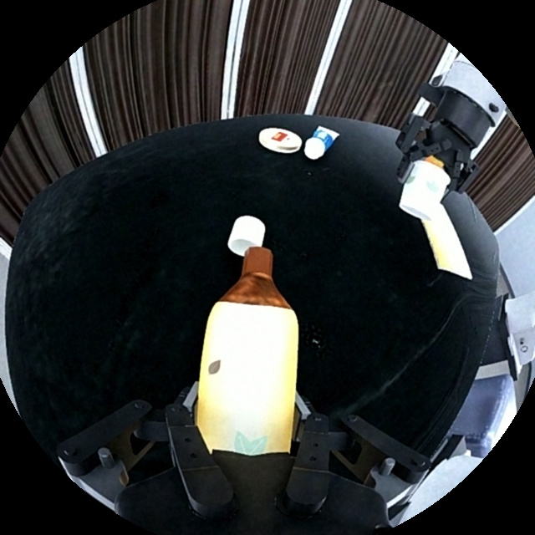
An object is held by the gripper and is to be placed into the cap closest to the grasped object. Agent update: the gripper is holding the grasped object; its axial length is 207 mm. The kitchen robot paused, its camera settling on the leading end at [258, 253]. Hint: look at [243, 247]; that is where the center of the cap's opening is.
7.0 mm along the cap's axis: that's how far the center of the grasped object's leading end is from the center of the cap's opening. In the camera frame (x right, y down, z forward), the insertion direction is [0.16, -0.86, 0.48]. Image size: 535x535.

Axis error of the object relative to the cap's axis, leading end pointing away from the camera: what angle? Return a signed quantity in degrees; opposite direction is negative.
-2
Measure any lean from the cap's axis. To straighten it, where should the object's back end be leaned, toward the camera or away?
It should be leaned toward the camera.
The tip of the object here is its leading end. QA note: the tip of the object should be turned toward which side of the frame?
Right
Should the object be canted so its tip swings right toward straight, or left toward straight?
Right
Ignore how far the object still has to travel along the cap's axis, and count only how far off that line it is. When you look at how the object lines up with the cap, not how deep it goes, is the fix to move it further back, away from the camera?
Yes
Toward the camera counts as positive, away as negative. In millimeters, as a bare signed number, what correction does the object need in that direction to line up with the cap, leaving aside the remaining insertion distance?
-8
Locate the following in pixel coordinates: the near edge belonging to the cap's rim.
[245, 239]
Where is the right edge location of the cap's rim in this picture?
[257, 251]
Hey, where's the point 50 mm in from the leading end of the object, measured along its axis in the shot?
[252, 313]
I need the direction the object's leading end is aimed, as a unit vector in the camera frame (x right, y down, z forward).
[0.07, -0.90, 0.43]
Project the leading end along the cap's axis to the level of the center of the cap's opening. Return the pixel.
[260, 246]
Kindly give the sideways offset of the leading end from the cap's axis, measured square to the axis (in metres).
0.016 m
